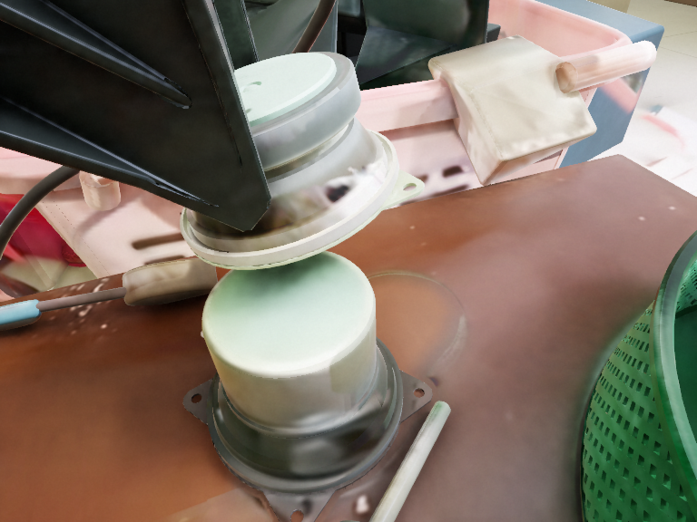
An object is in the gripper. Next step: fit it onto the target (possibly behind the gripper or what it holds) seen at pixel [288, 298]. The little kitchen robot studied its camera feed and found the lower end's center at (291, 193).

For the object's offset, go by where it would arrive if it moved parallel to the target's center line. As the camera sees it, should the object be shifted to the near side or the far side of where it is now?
the near side

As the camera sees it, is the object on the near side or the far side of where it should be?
the far side

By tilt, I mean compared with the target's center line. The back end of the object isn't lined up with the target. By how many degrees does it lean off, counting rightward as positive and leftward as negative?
-12°

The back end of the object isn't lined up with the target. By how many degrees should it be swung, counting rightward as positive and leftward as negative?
+12°
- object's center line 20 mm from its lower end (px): (269, 141)
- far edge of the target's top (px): (280, 246)
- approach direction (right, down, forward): [0.05, 0.76, 0.65]
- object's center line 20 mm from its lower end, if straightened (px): (283, 139)
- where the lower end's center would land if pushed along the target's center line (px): (298, 241)
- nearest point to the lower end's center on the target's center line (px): (278, 248)
